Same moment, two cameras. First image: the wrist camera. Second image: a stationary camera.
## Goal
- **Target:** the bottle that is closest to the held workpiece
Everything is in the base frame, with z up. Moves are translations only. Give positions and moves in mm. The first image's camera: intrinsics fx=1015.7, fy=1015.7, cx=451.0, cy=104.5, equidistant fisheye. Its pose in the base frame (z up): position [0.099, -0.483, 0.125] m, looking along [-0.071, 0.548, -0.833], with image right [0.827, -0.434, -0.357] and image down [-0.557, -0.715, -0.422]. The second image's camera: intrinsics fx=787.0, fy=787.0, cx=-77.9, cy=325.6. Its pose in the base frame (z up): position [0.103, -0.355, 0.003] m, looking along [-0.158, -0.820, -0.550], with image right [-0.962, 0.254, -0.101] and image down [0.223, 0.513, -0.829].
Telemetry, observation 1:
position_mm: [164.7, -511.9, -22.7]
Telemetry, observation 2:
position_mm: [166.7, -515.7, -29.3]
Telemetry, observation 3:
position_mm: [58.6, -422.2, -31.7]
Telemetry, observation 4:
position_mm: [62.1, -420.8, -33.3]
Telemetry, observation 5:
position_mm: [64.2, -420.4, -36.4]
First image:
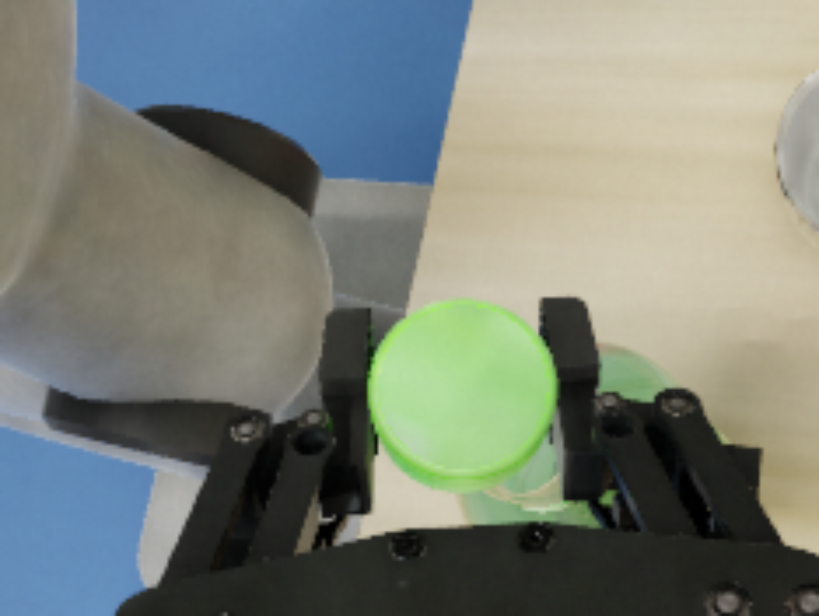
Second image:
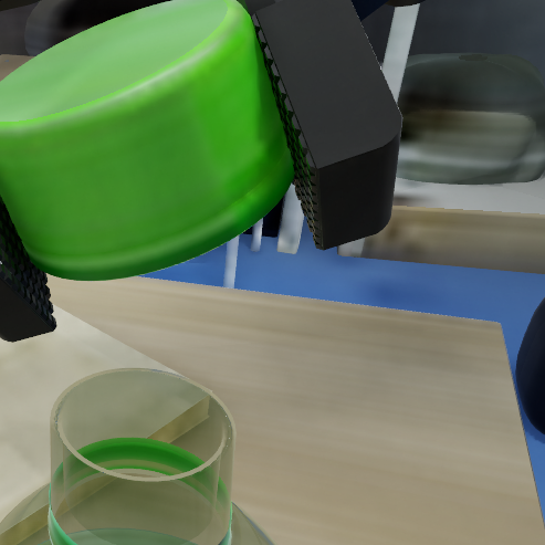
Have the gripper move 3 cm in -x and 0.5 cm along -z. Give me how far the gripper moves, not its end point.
[-30.0, 0.0, -5.0]
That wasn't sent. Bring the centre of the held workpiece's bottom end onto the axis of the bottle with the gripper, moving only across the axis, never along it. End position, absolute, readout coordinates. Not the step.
[63.1, -421.7, -36.4]
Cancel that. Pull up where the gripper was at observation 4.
[62.1, -420.8, -33.3]
